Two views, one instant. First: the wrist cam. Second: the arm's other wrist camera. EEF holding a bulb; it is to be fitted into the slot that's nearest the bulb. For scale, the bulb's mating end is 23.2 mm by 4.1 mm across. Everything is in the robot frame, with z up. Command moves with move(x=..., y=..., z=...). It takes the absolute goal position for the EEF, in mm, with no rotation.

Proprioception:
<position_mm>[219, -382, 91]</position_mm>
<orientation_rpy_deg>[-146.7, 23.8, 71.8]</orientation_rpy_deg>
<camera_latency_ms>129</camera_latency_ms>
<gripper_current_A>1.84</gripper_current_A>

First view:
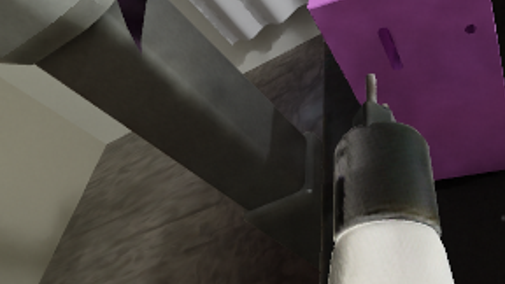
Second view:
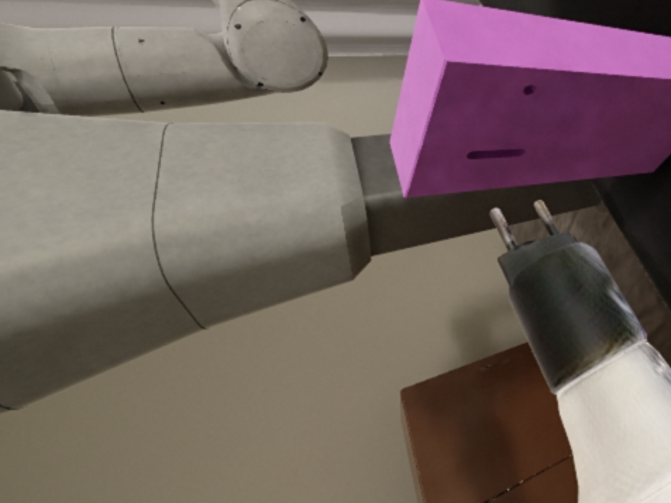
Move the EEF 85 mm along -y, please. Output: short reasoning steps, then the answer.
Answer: Now at [219, -382, 91]
Move by [0, -85, 0]
x: 219 + 0 = 219
y: -382 - 85 = -467
z: 91 + 0 = 91
Answer: move(x=219, y=-467, z=91)
